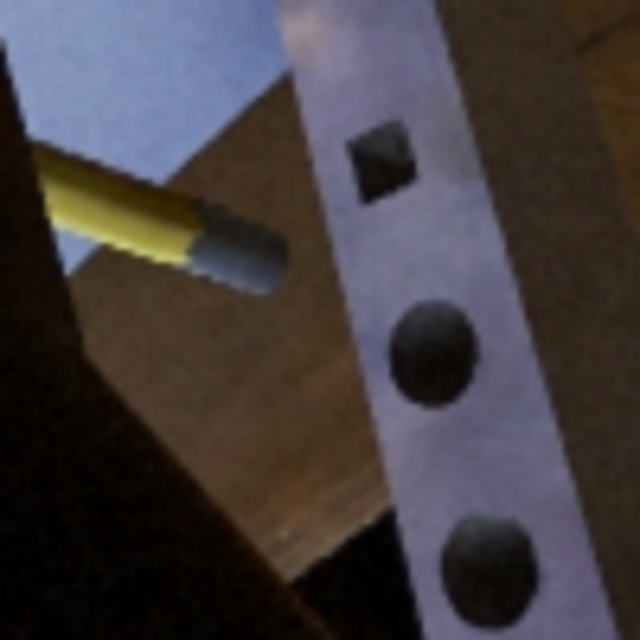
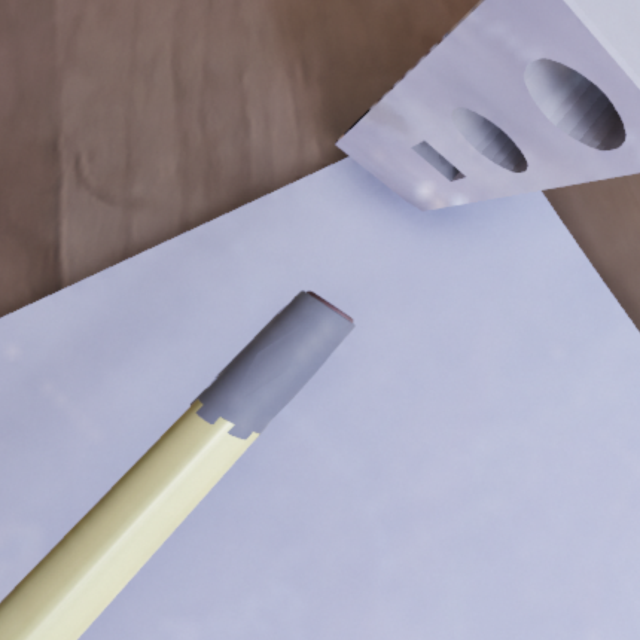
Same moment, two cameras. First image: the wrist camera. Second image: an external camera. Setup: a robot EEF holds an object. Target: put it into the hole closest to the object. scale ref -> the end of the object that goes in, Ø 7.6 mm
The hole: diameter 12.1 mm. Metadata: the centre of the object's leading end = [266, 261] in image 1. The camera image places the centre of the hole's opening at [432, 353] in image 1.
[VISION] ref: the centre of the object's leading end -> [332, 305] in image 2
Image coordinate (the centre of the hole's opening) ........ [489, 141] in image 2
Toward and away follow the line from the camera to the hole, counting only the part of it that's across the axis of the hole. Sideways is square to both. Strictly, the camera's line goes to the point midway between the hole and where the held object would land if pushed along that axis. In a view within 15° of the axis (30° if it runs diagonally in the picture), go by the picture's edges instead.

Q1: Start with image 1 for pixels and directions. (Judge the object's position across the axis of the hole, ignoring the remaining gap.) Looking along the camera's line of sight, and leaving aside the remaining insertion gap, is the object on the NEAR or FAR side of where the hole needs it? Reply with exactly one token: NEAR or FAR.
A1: FAR

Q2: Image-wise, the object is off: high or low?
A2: High

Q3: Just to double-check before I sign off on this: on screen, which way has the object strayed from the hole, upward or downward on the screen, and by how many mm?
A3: Upward, 3.5 mm

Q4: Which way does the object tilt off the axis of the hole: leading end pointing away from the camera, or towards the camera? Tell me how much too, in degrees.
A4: 1° away

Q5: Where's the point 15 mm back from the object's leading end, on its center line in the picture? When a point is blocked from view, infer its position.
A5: [171, 227]

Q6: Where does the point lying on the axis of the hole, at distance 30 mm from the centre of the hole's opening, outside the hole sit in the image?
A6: [252, 292]

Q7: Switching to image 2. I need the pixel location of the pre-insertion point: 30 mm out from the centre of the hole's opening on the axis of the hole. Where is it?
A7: [318, 333]

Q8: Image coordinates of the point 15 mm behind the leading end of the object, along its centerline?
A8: [225, 420]

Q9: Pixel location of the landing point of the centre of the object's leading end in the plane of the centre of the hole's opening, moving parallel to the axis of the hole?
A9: [477, 144]

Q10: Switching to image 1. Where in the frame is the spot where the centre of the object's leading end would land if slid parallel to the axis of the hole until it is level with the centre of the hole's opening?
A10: [424, 317]
